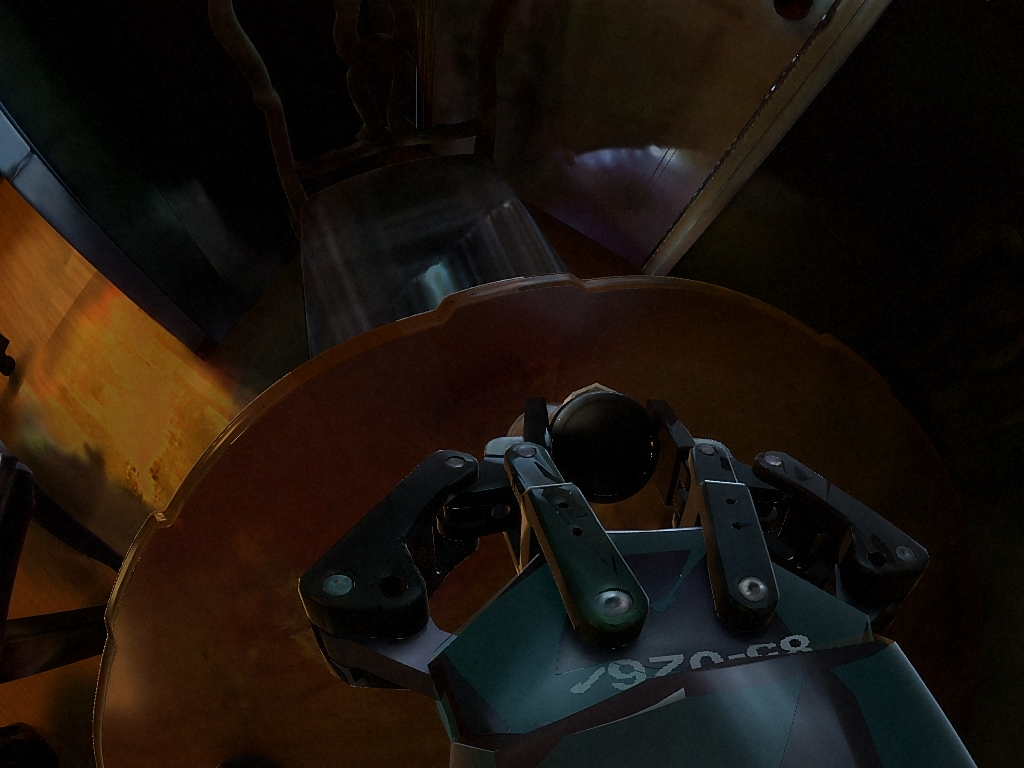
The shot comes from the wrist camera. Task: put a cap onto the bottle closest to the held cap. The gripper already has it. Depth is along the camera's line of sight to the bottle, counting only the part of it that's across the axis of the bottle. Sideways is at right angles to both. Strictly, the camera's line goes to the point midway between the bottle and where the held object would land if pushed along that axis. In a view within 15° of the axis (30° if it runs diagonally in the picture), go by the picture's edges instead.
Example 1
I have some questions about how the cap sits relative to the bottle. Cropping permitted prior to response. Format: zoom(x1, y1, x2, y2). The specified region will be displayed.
zoom(440, 340, 720, 620)
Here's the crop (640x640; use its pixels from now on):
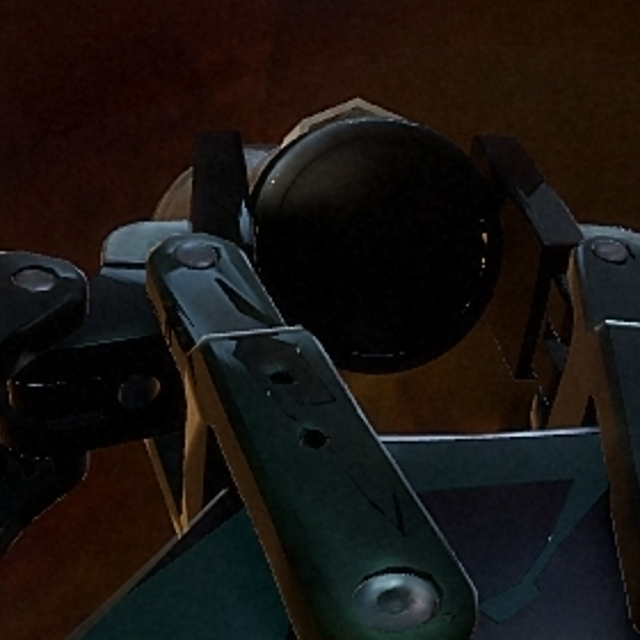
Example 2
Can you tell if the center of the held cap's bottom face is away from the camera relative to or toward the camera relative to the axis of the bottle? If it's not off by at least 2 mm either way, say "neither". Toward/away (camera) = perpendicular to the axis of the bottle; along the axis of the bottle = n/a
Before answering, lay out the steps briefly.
Leading end at (356, 236), bottle at (362, 177)
Gap along the axis ≈ 28.4 mm
Pushed straight on, it lands at (305, 263)
Its miss has a component of 94.0 px toward the camera
Scale that way ≈ 5.27 px/mm
Offset = 94.0 / 5.27 = 17.8 mm
So: toward
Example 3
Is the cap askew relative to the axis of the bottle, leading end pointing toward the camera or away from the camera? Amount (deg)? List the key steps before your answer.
Leading end at (356, 236)
10 mm back along its center line: (370, 242)
If it were straight, that would be at (378, 224)
The difference has a component of 15.5 px toward the camera
At about 6.55 px/mm, that's 15.5 / 6.55 = 2.4 mm
Its tail end leans asin(2.4 / 10) = 14° that way, so its leading end points away from the camera
So: 14 degrees away
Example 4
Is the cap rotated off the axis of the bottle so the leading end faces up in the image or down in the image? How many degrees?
9 degrees up
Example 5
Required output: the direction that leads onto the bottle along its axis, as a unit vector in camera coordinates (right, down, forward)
[-0.15, 0.29, 0.95]
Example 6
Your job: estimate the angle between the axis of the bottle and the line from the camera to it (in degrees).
23
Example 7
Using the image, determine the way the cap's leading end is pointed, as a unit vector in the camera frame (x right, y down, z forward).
[-0.02, 0.04, 1.00]
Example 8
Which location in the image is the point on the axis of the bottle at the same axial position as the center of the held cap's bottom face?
(419, 136)
